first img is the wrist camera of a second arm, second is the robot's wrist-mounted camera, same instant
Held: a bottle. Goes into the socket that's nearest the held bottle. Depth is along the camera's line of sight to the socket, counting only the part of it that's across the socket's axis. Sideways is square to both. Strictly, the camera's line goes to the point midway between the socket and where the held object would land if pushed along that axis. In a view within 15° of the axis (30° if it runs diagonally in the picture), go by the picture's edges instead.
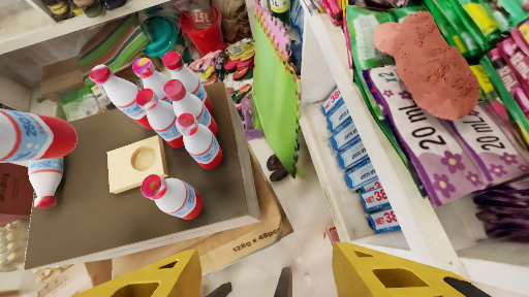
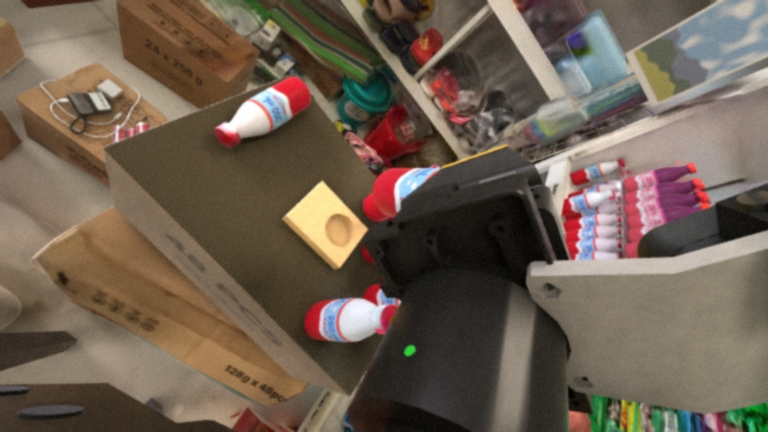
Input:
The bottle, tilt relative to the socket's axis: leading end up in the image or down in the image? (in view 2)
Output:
Up
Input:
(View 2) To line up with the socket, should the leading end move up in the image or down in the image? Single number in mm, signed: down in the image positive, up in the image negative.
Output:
11.5
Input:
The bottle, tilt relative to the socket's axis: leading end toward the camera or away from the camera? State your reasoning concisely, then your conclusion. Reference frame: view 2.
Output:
Leading end at (392, 191)
20 mm back along its center line: (402, 193)
If it were straight, that would be at (405, 184)
The difference has a component of 5.0 px toward the camera
At about 0.73 px/mm, that's 5.0 / 0.73 = 6.8 mm
Its tail end leans asin(6.8 / 20) = 20° that way, so its leading end points away from the camera
=> Away
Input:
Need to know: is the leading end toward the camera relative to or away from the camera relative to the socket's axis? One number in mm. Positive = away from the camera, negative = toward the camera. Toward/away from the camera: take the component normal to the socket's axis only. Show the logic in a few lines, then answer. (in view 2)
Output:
View 2: leading end at (392, 191), socket at (340, 230)
View 1: leading end at (56, 137), socket at (143, 158)
Let g be the gap along the axis, d the offset away from view 2's camera, and s the offset downward in view 2
s ≈ -11.5 mm
In view 2 it looks 61.5 mm out along the axis: 0.55 g + 0.83 d + 0.02 s = 61.5
In view 1 it looks 23.4 mm across the axis (down is positive): -0.91 d - 0.41 s = 23.4
Solving: g = 143.2 mm, d = -20.5 mm
=> -20.5
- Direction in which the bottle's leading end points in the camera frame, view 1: [-0.19, -0.02, 0.98]
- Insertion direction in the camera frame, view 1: [0.11, 0.34, 0.93]
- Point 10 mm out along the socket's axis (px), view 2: (344, 228)
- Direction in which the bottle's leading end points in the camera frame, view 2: [-0.45, -0.14, 0.88]
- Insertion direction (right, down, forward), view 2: [-0.61, 0.28, 0.74]
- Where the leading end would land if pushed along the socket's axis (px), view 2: (325, 228)
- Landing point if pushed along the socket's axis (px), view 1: (134, 169)
